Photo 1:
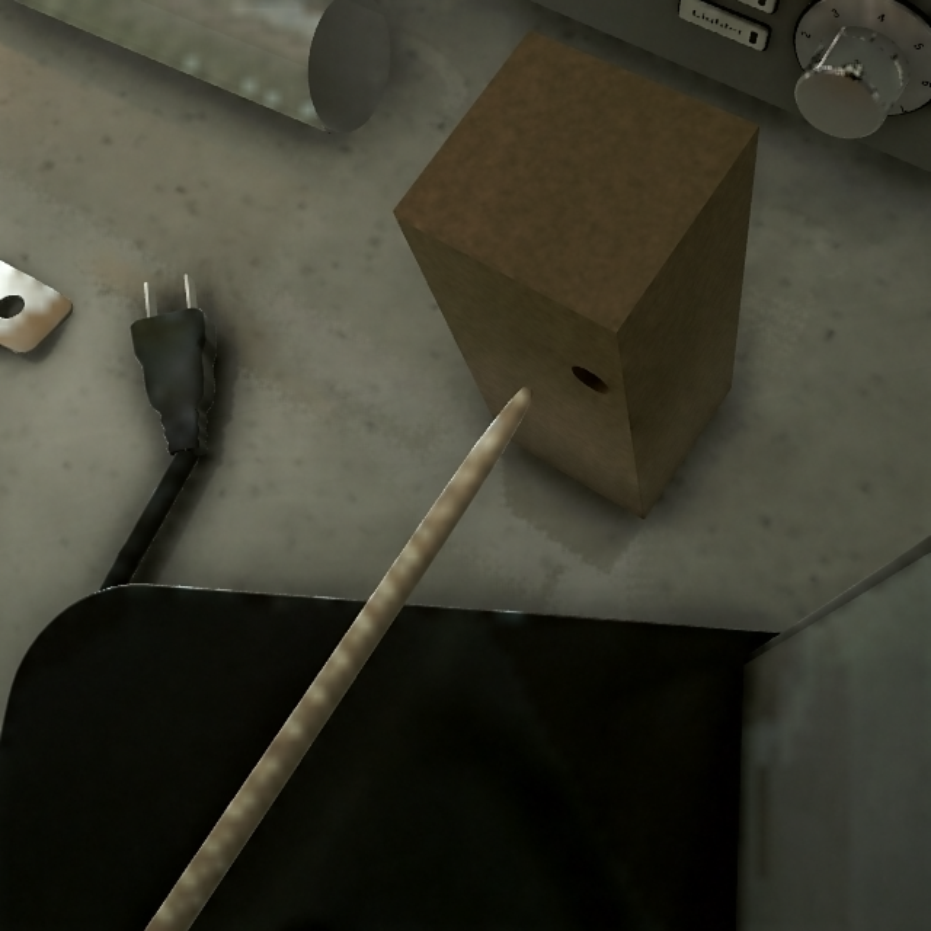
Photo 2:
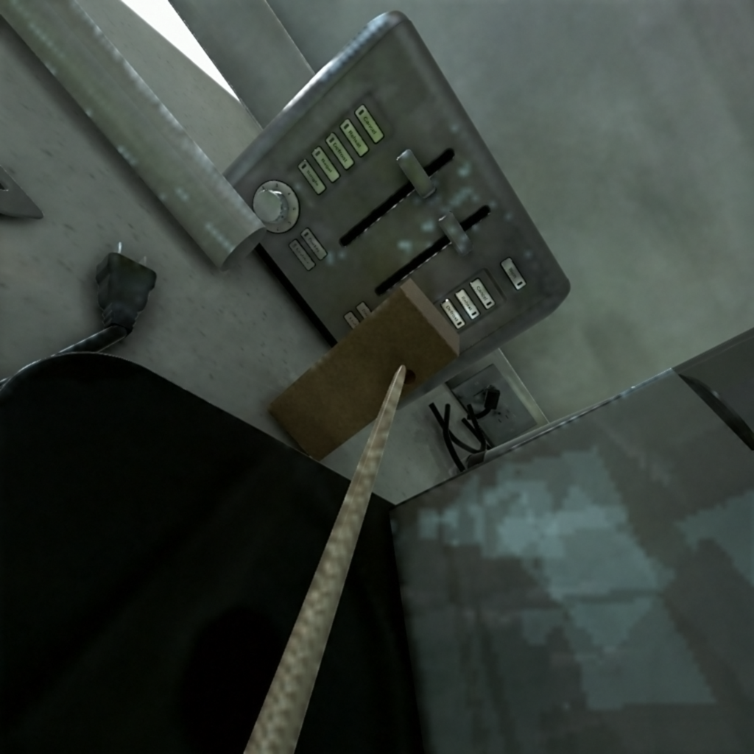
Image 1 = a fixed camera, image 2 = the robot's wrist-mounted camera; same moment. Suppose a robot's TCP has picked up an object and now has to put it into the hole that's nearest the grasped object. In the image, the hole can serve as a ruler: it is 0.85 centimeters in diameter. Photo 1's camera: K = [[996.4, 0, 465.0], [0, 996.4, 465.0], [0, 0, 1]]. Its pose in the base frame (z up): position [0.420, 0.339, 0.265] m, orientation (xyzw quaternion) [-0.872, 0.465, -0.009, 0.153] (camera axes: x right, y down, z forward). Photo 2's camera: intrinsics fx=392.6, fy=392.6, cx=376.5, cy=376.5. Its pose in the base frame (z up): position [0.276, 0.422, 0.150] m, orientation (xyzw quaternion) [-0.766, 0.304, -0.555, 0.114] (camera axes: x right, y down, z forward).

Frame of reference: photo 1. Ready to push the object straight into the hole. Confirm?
No. Move the object 8.5 mm to the right and 1.9 mm away from the viewer. Then push it straight in.
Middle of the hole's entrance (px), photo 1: (590, 380)
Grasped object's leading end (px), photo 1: (529, 388)
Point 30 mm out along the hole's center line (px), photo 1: (501, 509)
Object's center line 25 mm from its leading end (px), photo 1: (456, 498)
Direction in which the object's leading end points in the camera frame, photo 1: [0.55, -0.82, 0.18]
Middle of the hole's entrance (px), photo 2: (407, 376)
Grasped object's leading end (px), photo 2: (402, 366)
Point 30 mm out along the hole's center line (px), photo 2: (399, 398)
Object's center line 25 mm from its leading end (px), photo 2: (396, 384)
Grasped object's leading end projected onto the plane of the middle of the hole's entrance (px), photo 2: (405, 361)
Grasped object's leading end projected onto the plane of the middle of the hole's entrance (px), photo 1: (555, 352)
